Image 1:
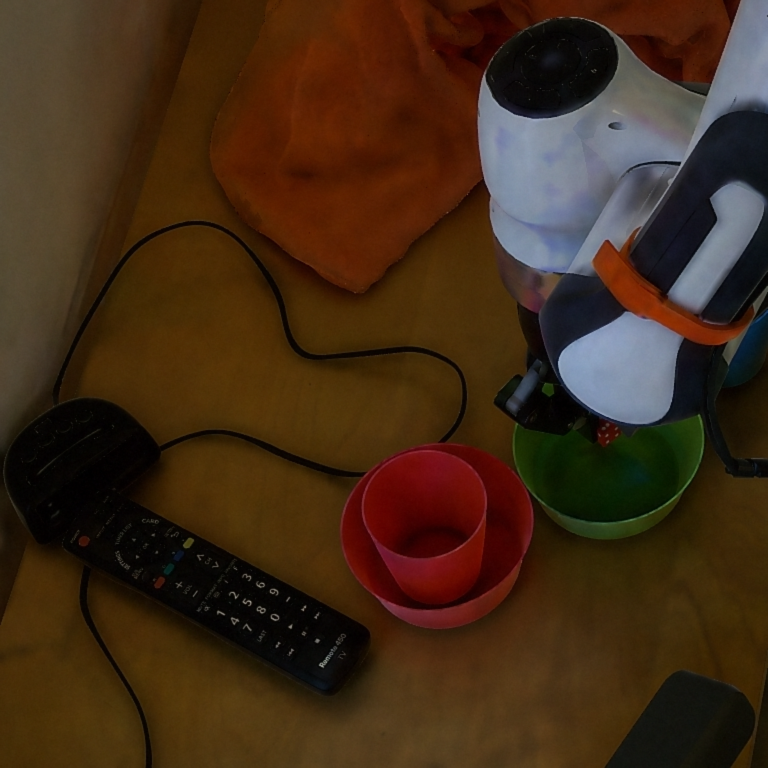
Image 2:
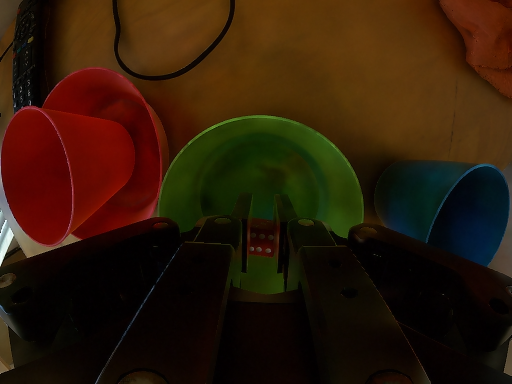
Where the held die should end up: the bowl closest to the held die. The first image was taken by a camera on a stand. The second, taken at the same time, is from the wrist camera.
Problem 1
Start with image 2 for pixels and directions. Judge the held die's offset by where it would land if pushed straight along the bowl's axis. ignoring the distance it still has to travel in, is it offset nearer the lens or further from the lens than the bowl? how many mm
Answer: nearer the lens, 1.4 mm
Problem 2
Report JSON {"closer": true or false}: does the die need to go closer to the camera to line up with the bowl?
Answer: {"closer": false}
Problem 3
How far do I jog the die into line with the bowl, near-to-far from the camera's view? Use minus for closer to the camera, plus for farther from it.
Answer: +1.4 mm
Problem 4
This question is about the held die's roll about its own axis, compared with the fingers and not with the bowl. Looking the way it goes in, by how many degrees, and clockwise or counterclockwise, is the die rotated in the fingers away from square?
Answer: It's rotated 6.5° clockwise away from square.
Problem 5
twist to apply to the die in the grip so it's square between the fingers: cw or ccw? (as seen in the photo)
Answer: ccw
